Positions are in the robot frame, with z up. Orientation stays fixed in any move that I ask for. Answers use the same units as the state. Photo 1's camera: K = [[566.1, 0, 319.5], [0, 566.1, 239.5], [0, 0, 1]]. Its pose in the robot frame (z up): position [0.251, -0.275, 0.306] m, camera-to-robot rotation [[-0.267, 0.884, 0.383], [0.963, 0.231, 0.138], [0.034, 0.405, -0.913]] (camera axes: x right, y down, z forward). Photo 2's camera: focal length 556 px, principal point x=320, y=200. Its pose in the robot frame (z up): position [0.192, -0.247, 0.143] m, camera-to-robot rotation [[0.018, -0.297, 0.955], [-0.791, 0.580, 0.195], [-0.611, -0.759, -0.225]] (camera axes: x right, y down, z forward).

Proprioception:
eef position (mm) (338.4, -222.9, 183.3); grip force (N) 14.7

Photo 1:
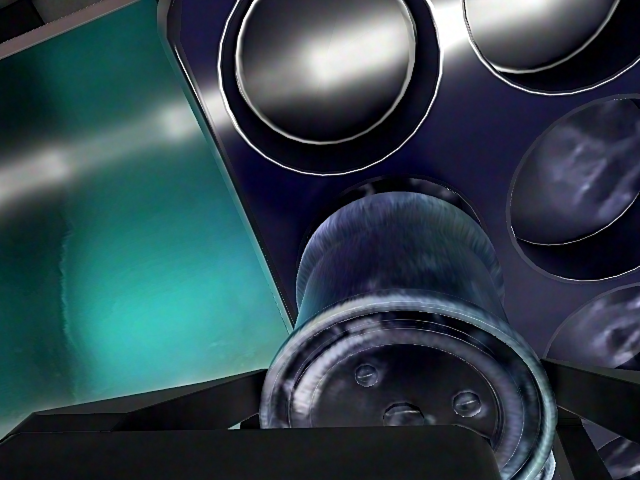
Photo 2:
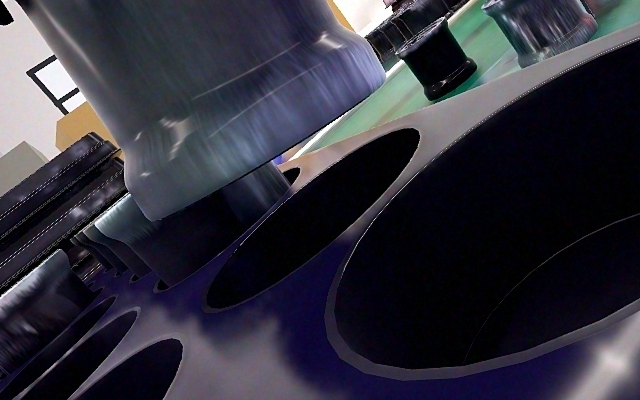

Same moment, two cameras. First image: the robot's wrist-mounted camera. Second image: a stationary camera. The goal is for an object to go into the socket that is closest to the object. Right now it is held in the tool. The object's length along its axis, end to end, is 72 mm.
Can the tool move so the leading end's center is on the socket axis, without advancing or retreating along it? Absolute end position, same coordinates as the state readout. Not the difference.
(341.1, -220.0, 183.3)
